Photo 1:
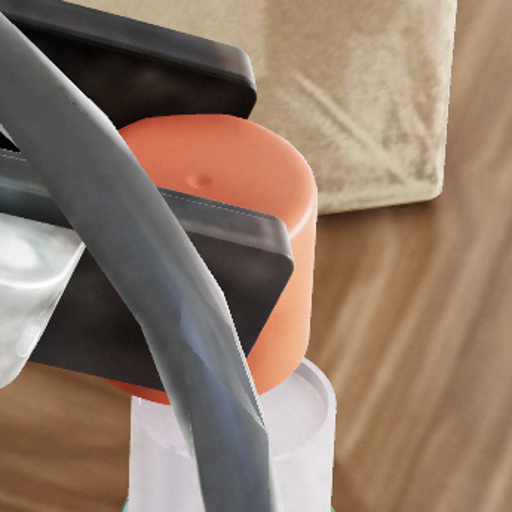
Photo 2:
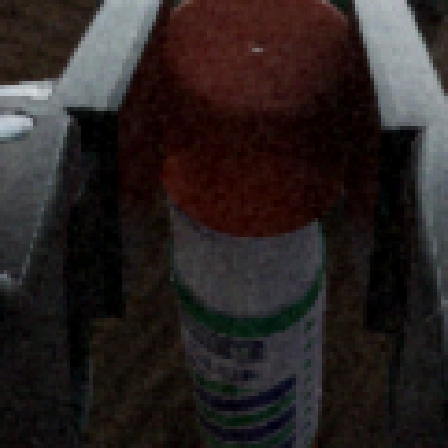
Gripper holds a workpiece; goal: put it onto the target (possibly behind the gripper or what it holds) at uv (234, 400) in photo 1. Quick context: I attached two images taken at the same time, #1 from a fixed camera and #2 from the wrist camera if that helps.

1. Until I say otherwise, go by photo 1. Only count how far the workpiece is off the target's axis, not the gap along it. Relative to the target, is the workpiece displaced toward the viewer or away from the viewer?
Toward the viewer
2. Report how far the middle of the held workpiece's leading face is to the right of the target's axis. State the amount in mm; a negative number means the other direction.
-5
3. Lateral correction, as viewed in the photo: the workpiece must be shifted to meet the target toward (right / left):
Right
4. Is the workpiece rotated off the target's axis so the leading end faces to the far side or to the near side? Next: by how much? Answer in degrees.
Far side, 3°
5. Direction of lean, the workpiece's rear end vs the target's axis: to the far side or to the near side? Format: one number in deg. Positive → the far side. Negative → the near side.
-3
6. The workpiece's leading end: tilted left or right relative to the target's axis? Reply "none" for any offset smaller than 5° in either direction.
none
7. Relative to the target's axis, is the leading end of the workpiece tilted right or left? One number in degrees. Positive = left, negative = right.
1
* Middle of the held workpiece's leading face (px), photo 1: x=191, y=330
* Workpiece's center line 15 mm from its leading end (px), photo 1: x=197, y=226
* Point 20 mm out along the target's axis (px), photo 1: x=240, y=259
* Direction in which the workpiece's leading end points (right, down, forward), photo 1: [-0.08, 0.73, 0.67]
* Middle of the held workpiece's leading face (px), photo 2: x=253, y=155
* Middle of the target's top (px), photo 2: x=242, y=177
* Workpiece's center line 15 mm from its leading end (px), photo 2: x=256, y=80
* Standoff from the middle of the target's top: 12 mm
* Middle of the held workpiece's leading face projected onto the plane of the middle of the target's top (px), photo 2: x=255, y=208
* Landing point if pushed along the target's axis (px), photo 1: x=188, y=415
